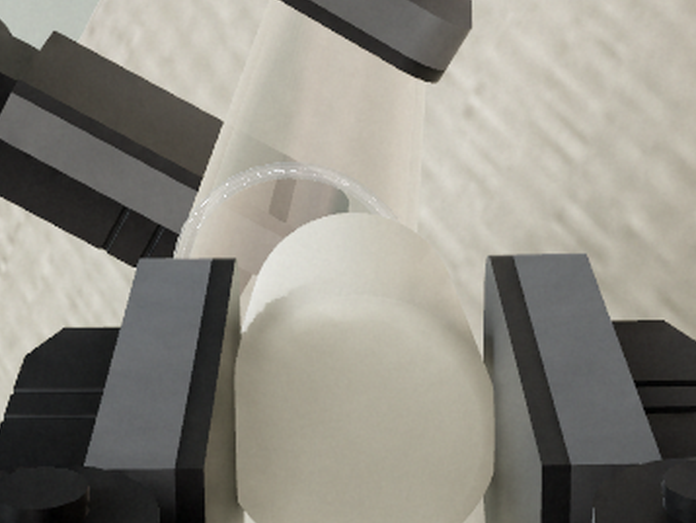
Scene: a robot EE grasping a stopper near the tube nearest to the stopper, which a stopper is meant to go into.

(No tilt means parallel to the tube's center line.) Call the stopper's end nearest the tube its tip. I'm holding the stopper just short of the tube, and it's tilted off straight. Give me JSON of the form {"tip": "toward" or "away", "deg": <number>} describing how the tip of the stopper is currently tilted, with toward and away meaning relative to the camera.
{"tip": "away", "deg": 3.4}
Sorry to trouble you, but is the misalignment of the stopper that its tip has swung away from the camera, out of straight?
Yes
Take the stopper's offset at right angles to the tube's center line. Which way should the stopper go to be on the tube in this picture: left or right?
left
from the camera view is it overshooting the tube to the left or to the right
to the right
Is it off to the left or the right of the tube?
right
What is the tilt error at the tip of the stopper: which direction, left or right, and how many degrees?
Left, 2.8°
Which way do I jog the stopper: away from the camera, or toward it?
away
